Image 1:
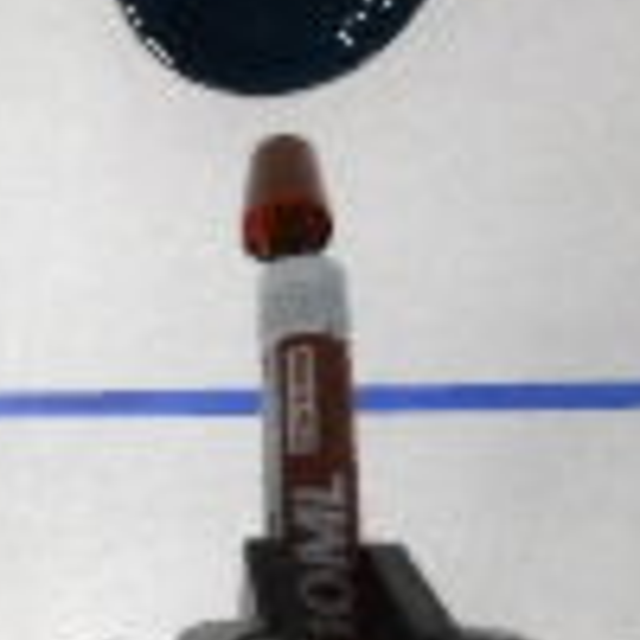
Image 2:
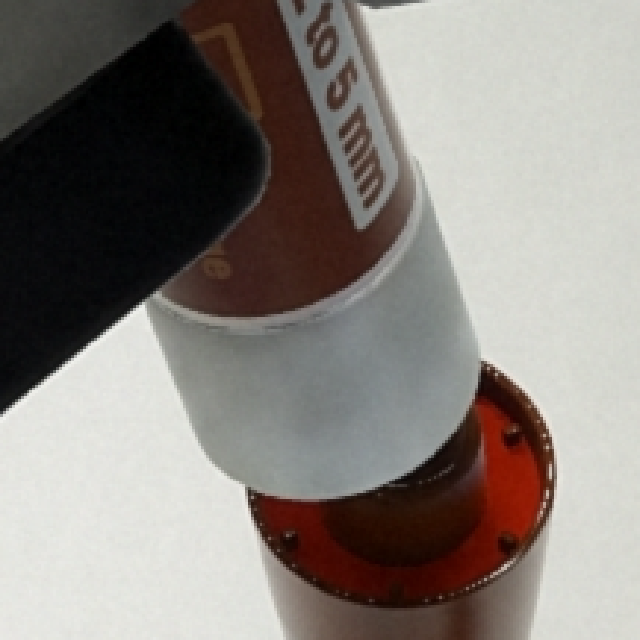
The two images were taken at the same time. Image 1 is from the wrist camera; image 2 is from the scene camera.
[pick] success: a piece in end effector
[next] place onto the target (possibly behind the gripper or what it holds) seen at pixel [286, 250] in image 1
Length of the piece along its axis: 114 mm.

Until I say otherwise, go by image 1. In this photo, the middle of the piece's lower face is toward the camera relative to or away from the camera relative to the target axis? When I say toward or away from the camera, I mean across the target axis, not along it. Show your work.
Image 1: leading end at x=301, y=279, target at x=286, y=250
Image 2: leading end at x=335, y=385, target at x=398, y=426
Let g be the gap along the axis, d the offset away from image 1's camera, and s the offset to the right in image 1
s ≈ 2.6 mm
In image 1 it looks 5.8 mm out along the axis: 0.67 g + 0.75 d - 0.01 s = 5.8
In image 2 it looks -3.6 mm across the axis (right is positive): -0.79 d - 0.61 s = -3.6
Solving: g = 5.8 mm, d = 2.5 mm
Answer: Away

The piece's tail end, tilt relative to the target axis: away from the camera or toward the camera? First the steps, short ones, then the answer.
If it were straight, the piece would be seen about 43° from end-on
It's seen about 57° from end-on
Its tail end leans 57 - 43 = 14° away from the camera, so its leading end points toward the camera
Answer: Away
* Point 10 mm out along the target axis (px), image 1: x=288, y=285
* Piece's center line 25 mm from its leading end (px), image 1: x=306, y=392
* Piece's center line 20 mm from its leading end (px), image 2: x=257, y=168
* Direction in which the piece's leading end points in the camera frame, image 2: [0.25, 0.63, 0.74]
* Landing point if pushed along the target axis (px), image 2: x=338, y=436
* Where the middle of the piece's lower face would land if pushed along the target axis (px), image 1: x=300, y=259

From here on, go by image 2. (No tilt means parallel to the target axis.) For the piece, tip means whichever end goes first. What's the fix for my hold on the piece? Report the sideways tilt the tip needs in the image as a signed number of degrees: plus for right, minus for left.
-11°
